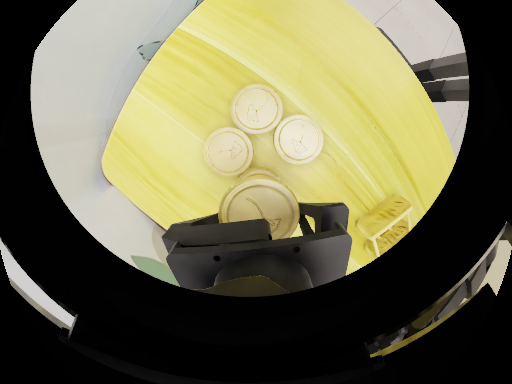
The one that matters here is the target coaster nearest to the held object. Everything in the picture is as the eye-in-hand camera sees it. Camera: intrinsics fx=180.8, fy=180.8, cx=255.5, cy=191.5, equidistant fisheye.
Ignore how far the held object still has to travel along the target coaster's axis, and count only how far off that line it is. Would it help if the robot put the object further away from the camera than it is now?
Yes

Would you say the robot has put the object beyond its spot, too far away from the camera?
No
